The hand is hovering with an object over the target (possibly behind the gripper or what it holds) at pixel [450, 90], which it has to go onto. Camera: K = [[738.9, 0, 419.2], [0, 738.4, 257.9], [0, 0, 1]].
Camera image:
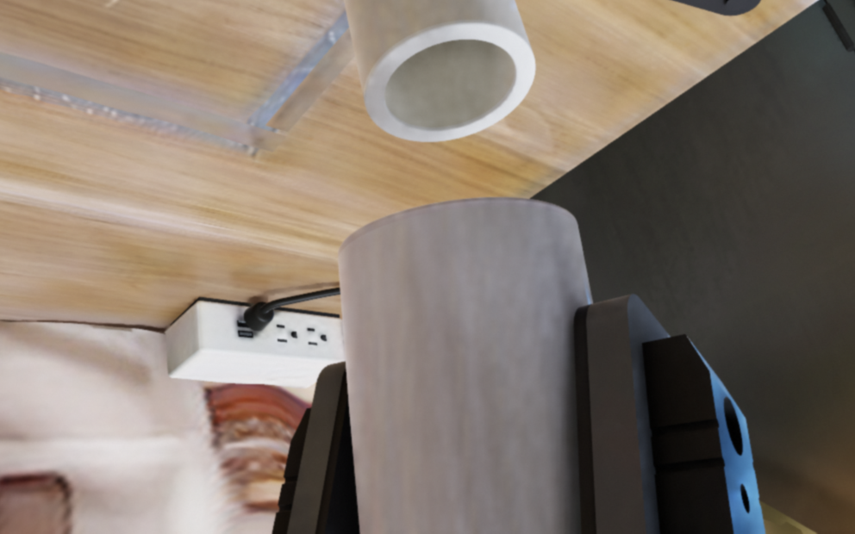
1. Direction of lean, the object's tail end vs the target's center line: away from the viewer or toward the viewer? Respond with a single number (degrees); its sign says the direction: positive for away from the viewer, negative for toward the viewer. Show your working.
If it were straight, the object would be seen about 63° from end-on
It's seen about 72° from end-on
Its tail end leans 72 - 63 = 9° away from the viewer, so its leading end points toward the viewer
Final answer: 9

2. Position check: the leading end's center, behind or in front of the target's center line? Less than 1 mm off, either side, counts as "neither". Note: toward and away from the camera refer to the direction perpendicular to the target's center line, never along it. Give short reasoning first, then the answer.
Leading end at (456, 242), target at (450, 90)
Gap along the axis ≈ 24.7 mm
Pushed straight on, it lands at (422, 105)
Its miss has a component of 7.5 px away from the viewer
Scale that way ≈ 4.02 px/mm
Offset = 7.5 / 4.02 = 1.9 mm
Final answer: behind

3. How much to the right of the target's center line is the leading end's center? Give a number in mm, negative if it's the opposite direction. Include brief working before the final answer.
Leading end at (456, 242), target at (450, 90)
Gap along the axis ≈ 24.7 mm
Pushed straight on, it lands at (422, 105)
Its miss has a component of 30.9 px to the left
Scale that way ≈ 6.47 px/mm
Offset = 30.9 / 6.47 = 4.8 mm
Final answer: -4.8

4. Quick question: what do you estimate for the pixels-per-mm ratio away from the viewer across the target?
4.1
